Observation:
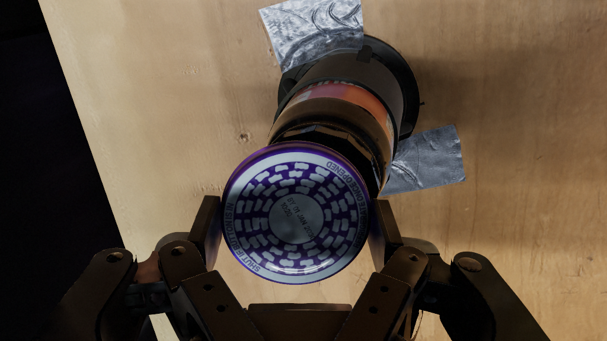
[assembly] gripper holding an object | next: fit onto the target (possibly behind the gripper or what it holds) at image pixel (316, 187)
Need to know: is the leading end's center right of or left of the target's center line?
Left
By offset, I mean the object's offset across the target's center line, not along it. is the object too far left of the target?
yes
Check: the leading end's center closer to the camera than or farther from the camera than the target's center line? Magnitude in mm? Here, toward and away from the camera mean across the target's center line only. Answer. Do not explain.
Farther, 1.8 mm
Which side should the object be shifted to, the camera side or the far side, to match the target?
The camera side, 1.8 mm.
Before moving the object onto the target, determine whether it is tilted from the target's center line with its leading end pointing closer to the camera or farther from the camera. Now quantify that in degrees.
Farther, 11.2 degrees
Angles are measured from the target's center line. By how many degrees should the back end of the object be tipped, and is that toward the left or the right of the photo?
10.0°, toward the left.
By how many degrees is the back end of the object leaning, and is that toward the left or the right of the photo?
10.0°, toward the right.
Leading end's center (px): (295, 212)
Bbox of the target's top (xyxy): [258, 130, 378, 238]
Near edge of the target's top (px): (336, 135)
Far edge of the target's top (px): (298, 234)
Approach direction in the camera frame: [0.19, -0.44, 0.88]
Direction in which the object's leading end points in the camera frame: [-0.03, -0.33, 0.94]
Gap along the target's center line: 23.9 mm
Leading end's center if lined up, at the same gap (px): (307, 213)
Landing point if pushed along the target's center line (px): (305, 187)
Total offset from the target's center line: 5.4 mm
